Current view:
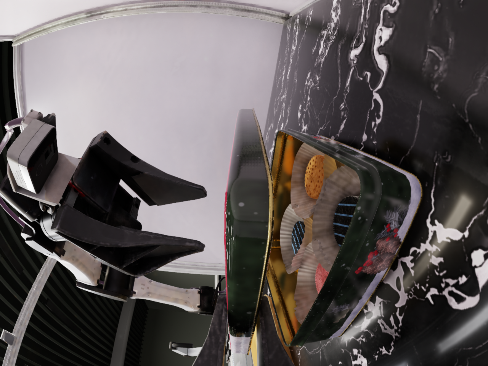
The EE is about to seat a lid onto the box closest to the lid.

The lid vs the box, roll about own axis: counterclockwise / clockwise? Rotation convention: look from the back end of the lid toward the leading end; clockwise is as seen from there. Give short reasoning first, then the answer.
Across its leading end, its midline runs from (249, 284) to (260, 124)
Matched to the box, that would run from (249, 294) to (259, 121)
So it's rolled about 9° clockwise
So: clockwise

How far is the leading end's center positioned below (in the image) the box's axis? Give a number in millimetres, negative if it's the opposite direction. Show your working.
Leading end at (253, 228), box at (284, 228)
Gap along the axis ≈ 33.4 mm
Pushed straight on, it lands at (290, 229)
Its miss has a component of 0.5 px toward the bottom of the picture
Scale that way ≈ 1.08 px/mm
Offset = 0.5 / 1.08 = 0.5 mm
So: +0.5

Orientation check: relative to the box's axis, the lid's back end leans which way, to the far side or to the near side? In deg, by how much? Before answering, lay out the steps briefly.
If it were straight, the lid would be seen about 78° from end-on
It's seen about 87° from end-on
Its back end leans 87 - 78 = 9° to the far side, so its leading end points to the near side
So: far side, 9°

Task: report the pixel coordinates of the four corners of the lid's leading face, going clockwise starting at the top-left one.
(254, 104), (280, 203), (249, 359), (248, 233)

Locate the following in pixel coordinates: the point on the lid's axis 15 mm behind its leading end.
(235, 228)

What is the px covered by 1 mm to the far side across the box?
0.4

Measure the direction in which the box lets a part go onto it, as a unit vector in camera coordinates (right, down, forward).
[0.99, 0.07, 0.15]

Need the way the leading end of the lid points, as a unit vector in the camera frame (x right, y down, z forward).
[1.00, 0.03, 0.01]

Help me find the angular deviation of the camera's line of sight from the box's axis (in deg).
70°

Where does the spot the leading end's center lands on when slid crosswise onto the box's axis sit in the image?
(250, 227)

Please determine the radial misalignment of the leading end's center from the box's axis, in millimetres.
14.9 mm
